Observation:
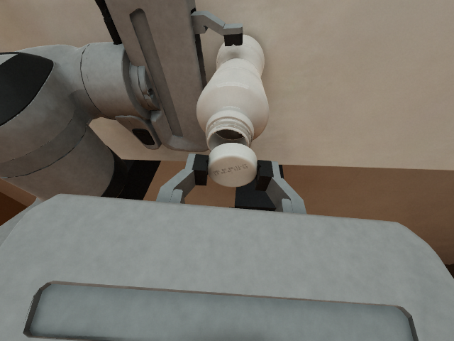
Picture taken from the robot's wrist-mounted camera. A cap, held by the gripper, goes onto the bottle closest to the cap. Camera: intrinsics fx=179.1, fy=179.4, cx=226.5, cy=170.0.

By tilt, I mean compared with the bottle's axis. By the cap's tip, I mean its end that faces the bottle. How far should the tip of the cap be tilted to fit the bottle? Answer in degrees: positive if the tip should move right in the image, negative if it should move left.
+3°
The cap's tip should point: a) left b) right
b
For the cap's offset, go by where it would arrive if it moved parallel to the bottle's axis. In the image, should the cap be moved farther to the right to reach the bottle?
No
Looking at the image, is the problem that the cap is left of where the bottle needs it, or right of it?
It's right of it.
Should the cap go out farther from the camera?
No
